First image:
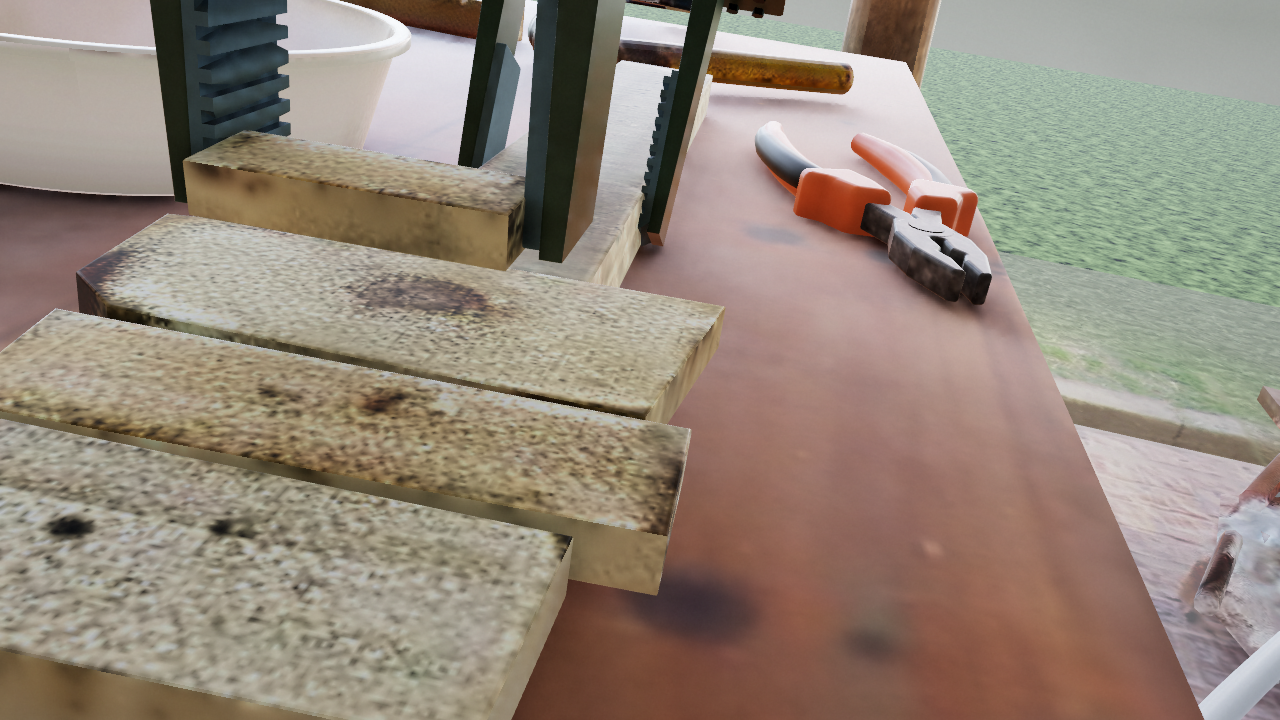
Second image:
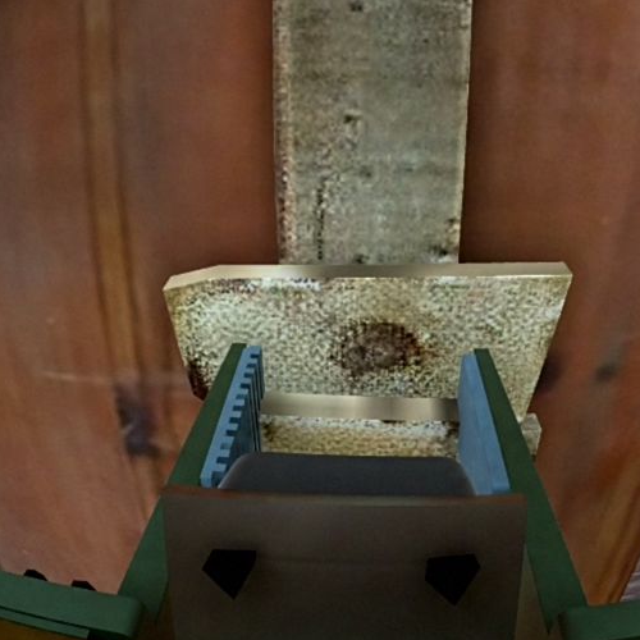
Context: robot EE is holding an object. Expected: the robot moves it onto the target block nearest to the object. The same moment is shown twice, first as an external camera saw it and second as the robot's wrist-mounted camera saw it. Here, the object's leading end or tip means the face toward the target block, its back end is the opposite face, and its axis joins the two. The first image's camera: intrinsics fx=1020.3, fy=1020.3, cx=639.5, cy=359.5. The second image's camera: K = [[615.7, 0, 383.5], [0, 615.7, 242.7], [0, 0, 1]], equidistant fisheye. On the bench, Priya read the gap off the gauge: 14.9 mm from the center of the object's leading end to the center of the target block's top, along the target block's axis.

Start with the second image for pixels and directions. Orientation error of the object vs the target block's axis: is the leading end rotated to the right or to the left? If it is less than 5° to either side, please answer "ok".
ok

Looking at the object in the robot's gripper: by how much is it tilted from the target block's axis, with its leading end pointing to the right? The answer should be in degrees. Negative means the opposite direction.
1

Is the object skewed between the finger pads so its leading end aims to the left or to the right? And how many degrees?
0°

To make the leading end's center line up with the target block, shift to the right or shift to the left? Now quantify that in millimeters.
2.9 mm right

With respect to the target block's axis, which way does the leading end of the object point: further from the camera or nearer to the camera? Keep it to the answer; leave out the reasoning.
nearer

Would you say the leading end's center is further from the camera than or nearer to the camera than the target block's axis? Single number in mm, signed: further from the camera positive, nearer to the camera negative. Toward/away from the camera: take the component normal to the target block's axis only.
7.9
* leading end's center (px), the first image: [369, 224]
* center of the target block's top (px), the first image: [401, 300]
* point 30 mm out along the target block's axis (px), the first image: [409, 120]
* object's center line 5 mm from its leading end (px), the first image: [368, 193]
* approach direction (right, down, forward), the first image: [-0.14, 0.90, 0.41]
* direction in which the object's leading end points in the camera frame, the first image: [-0.10, 0.87, 0.49]
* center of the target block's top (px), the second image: [368, 362]
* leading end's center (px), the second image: [358, 419]
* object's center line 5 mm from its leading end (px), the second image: [358, 433]
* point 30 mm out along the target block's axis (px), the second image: [371, 432]
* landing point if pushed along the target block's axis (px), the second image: [358, 386]
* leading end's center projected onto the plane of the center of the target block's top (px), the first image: [366, 314]

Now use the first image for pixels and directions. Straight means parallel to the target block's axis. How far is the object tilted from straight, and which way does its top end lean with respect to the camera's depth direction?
5 degrees, top end toward the camera

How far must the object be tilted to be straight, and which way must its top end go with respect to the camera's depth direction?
5 degrees, top end away from the camera
